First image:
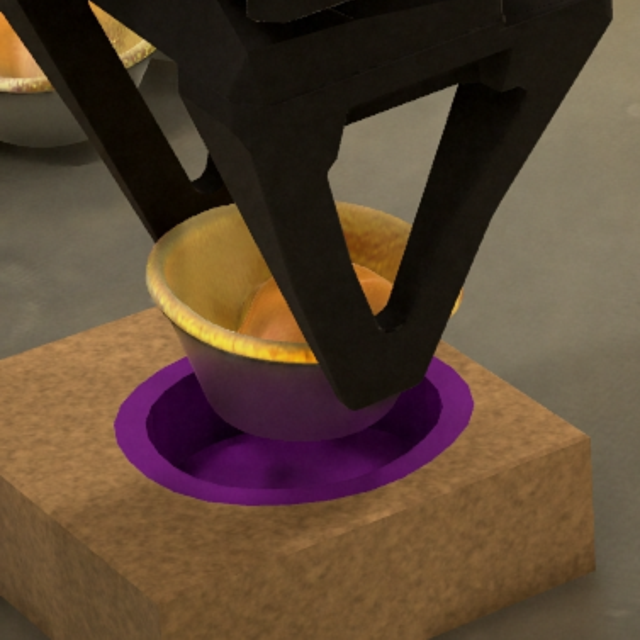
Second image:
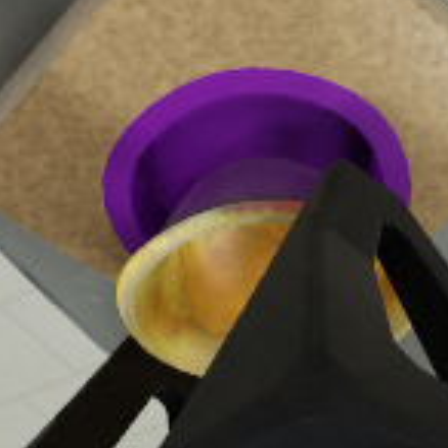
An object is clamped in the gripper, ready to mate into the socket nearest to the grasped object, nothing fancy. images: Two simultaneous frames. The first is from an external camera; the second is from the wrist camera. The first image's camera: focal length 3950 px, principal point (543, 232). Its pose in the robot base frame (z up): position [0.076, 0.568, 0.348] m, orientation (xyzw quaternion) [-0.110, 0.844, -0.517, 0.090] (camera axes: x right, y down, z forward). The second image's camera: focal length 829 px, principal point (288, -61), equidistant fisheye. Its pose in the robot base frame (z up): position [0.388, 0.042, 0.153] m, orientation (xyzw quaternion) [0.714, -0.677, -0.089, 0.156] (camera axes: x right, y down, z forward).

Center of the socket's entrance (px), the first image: (294, 415)
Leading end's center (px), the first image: (301, 398)
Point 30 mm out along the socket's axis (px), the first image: (282, 255)
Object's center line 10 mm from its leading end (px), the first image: (303, 346)
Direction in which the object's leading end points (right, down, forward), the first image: [-0.05, 0.88, 0.46]
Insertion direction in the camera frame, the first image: [0.04, 0.89, 0.45]
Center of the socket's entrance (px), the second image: (258, 201)
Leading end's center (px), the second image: (263, 215)
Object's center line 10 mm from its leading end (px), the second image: (267, 253)
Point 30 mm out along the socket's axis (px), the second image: (269, 312)
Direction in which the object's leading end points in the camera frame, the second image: [-0.09, -0.43, 0.90]
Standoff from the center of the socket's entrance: 0.3 cm
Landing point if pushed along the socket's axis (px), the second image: (262, 206)
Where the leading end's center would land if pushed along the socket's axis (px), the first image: (302, 413)

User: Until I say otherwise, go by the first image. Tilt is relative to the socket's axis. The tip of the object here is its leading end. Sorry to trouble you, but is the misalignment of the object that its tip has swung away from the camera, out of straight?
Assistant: Yes

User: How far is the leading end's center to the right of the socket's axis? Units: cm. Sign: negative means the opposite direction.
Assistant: +0.1

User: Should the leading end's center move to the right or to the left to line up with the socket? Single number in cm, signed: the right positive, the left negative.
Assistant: -0.1

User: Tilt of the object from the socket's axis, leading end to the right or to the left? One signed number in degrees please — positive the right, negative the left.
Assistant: -5

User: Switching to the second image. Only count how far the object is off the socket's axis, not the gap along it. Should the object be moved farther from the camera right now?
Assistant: No
